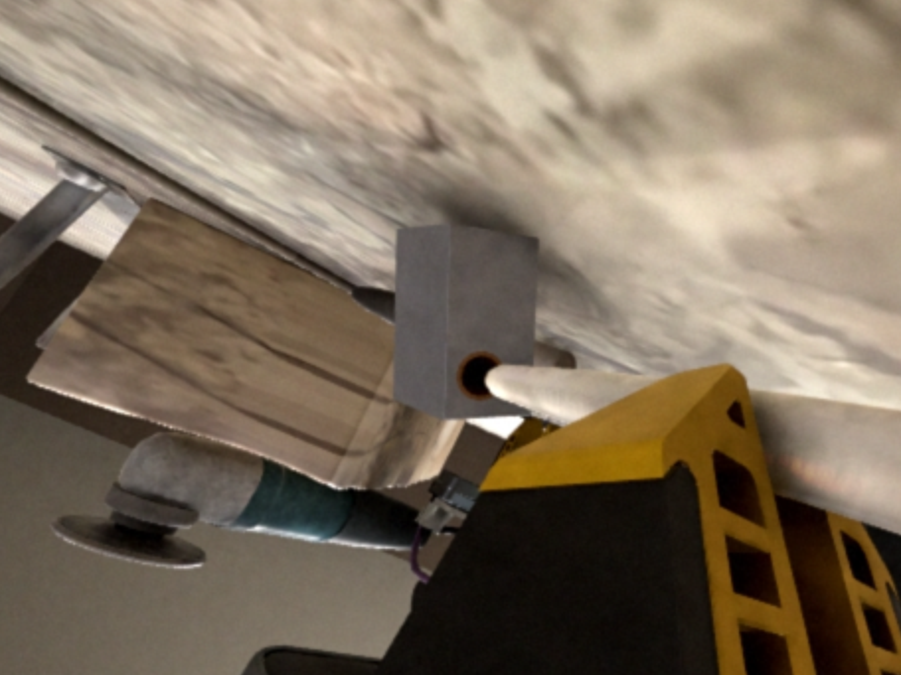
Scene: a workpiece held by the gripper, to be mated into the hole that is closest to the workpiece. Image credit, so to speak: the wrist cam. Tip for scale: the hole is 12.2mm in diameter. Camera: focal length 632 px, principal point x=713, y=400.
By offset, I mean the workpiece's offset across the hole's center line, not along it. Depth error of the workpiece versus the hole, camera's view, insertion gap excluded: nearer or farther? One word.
nearer
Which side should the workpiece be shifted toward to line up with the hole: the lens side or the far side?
the far side
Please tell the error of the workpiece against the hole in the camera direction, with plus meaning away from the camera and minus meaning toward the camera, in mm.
-4.1 mm
